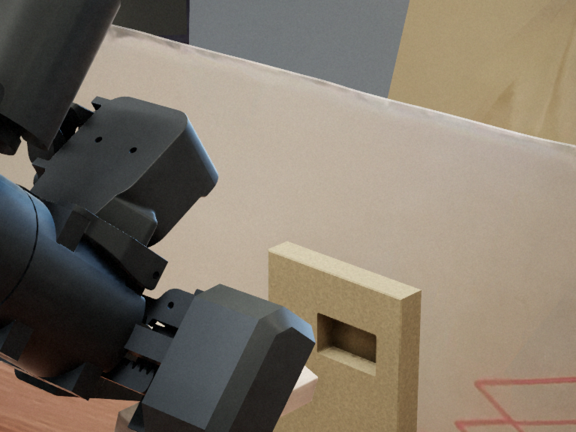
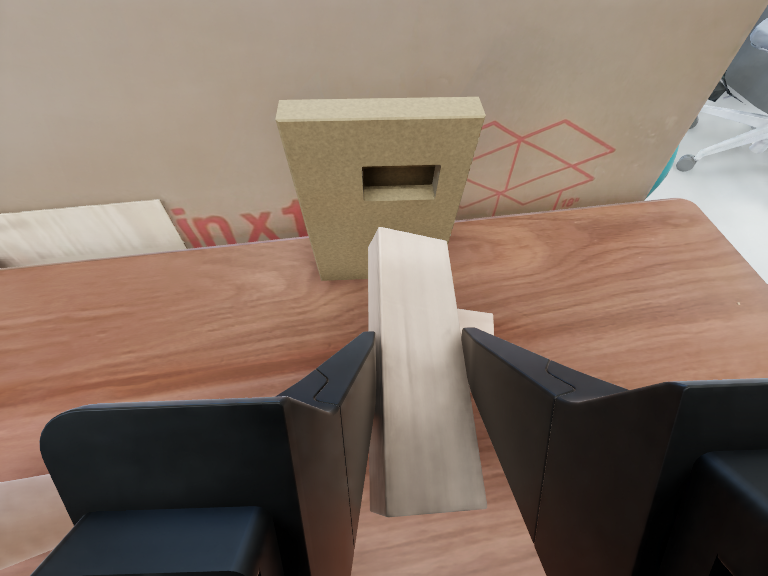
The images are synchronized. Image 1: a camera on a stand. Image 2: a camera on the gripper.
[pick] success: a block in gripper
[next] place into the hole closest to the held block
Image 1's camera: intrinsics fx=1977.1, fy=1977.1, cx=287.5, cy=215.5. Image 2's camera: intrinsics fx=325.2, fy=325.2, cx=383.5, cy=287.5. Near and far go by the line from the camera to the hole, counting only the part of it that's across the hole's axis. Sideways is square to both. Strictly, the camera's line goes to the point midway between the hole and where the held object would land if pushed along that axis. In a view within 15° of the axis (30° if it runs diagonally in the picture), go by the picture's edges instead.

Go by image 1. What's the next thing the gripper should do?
Tilt the block's tail end 2.2° closer to the camera, pivoting on its leading end. Turn it 18.7° counterclockwise, as seen from its tail end. Then guide it straight in.
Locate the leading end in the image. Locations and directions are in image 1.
(292, 369)
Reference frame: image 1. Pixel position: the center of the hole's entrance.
(346, 344)
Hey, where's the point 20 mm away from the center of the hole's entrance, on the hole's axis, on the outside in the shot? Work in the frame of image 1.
(316, 358)
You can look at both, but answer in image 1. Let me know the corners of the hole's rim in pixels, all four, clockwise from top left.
(317, 312), (376, 335), (375, 376), (316, 352)
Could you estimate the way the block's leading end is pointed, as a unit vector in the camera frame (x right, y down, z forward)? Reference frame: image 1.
[0.70, -0.29, 0.65]
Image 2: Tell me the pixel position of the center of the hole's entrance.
(400, 184)
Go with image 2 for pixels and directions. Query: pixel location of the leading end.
(407, 243)
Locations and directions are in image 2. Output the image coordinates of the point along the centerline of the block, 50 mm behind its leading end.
(416, 365)
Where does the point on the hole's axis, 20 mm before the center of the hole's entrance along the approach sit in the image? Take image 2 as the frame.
(404, 216)
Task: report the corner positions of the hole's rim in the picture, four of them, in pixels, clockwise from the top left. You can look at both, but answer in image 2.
(361, 166), (441, 164), (434, 199), (363, 201)
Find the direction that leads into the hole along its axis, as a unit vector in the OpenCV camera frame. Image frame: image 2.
[-0.06, -0.86, 0.51]
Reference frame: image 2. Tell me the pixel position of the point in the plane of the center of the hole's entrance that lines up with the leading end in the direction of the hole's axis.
(400, 183)
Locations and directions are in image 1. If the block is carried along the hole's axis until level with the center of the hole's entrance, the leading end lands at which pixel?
(345, 344)
